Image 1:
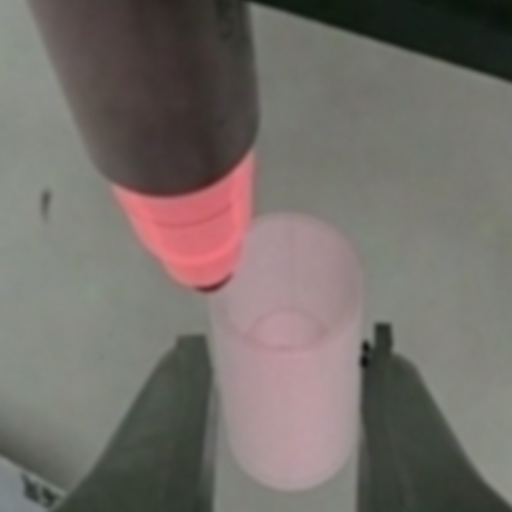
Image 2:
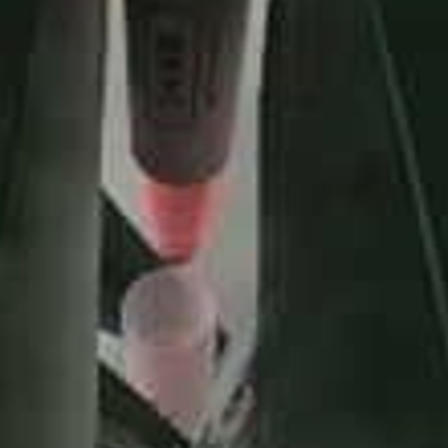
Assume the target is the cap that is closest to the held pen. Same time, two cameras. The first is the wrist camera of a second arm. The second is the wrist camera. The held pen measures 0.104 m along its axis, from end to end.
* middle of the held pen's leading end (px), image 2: [175, 263]
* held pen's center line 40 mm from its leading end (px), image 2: [183, 65]
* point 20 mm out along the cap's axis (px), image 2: [170, 239]

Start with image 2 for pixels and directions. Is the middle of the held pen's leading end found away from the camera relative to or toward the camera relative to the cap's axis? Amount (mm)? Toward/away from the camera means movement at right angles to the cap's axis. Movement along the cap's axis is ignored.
away, 5.6 mm

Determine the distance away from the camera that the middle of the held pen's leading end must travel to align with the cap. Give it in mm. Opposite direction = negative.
-5.6
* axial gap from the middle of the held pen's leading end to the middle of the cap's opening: 3.2 mm
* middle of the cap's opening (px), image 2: [169, 310]
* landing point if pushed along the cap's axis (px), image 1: [215, 296]
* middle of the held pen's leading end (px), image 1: [213, 281]
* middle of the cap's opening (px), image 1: [284, 282]
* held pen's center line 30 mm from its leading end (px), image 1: [167, 87]

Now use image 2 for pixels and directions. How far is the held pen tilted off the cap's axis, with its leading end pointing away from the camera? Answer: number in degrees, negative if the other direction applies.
-1

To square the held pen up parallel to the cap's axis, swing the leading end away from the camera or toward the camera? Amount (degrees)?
away, 1°

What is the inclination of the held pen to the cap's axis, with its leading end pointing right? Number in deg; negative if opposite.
0
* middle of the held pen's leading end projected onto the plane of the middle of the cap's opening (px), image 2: [175, 273]

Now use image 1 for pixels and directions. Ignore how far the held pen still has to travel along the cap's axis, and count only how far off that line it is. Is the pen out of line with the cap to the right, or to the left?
left

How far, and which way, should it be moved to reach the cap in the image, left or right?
5.6 mm right
